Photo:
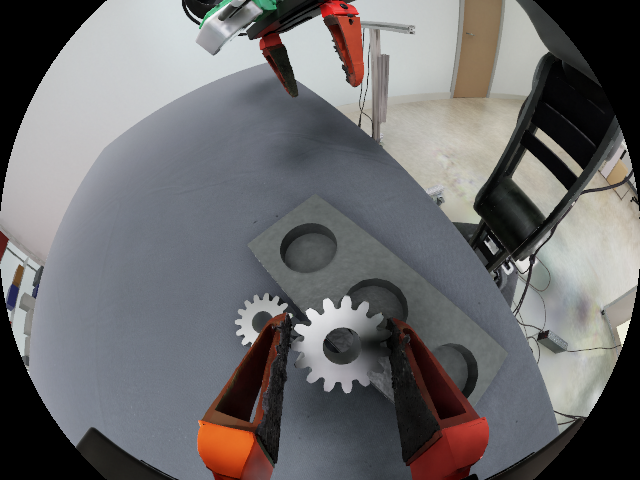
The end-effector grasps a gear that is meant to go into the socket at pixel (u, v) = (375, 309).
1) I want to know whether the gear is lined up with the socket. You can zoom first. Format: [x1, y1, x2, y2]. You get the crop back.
[230, 210, 440, 420]
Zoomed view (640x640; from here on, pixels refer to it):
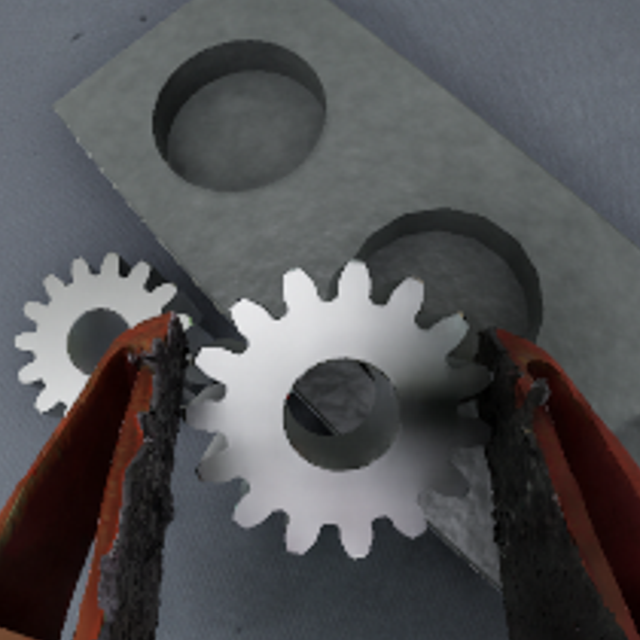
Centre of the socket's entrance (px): x=442, y=303
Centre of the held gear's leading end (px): x=330, y=392
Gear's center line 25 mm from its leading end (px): x=342, y=415
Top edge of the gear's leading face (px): x=329, y=270
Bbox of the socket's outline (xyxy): [338, 209, 543, 405]
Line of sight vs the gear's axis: 8°
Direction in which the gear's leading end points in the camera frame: [0.02, 0.32, 0.95]
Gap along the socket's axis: 27 mm
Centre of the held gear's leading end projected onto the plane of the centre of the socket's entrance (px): x=336, y=408
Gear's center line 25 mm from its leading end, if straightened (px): x=321, y=370

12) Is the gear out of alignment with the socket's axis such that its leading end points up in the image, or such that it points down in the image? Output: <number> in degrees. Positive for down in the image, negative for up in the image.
-14

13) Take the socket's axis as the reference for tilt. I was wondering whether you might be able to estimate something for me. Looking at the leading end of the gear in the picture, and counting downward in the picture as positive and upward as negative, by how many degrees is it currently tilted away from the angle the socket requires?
-14°

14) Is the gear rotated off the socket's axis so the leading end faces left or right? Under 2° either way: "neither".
Left

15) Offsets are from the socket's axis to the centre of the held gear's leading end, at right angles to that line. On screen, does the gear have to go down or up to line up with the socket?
Up

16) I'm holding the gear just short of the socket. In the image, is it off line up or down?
down
